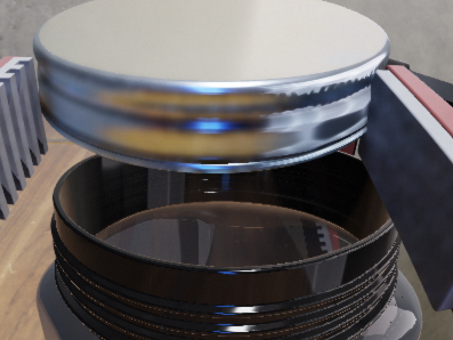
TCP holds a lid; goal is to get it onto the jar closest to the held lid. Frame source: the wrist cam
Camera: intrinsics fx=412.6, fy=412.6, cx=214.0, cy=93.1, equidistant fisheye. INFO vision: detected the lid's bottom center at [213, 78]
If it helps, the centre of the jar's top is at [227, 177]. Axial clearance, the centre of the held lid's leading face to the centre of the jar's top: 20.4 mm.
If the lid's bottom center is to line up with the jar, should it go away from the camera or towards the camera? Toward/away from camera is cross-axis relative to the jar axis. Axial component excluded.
towards
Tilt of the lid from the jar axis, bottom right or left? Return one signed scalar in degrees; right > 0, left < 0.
0
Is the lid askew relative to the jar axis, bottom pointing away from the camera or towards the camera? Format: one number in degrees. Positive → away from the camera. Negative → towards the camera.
16
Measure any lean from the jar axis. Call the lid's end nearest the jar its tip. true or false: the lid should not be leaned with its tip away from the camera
true
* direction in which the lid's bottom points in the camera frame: [-0.01, 0.91, 0.41]
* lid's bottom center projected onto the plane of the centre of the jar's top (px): [212, 157]
